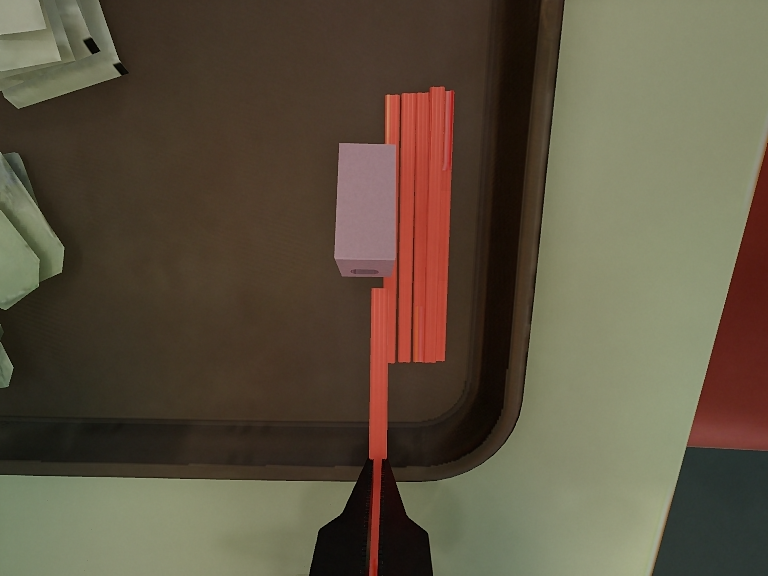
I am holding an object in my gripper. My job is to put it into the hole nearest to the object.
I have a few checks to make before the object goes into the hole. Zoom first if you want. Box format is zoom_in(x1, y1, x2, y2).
zoom_in(330, 250, 430, 350)
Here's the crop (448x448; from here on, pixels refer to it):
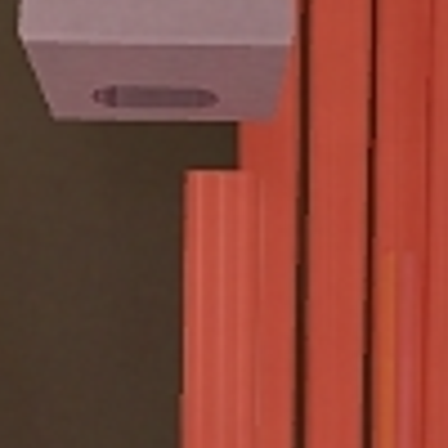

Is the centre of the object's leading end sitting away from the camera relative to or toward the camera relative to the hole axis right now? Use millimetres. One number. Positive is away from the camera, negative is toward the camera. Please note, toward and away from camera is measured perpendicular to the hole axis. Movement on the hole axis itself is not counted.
+7

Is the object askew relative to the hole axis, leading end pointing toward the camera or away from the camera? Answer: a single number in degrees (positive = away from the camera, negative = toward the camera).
-4.7

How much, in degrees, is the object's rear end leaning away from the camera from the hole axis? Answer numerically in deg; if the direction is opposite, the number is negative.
+4.7

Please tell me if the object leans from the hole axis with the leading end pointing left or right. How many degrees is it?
Left, 0.1°

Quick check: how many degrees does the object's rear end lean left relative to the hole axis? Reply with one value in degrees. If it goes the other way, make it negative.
-0.1

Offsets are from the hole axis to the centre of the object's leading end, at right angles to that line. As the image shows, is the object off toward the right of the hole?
Yes

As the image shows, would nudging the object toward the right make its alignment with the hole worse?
Yes

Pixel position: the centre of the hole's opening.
(155, 98)

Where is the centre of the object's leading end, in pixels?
(224, 173)

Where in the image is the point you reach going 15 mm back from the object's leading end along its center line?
(221, 345)

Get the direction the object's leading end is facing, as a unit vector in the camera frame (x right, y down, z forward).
[0.01, -0.99, 0.13]

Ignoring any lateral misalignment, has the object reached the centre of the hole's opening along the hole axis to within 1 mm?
No

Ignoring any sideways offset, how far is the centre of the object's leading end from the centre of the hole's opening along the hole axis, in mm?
5 mm

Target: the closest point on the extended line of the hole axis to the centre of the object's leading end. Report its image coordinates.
(153, 155)

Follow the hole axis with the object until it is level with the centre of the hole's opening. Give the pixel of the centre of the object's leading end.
(224, 118)

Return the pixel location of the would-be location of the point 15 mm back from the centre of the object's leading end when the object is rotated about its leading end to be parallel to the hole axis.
(222, 344)
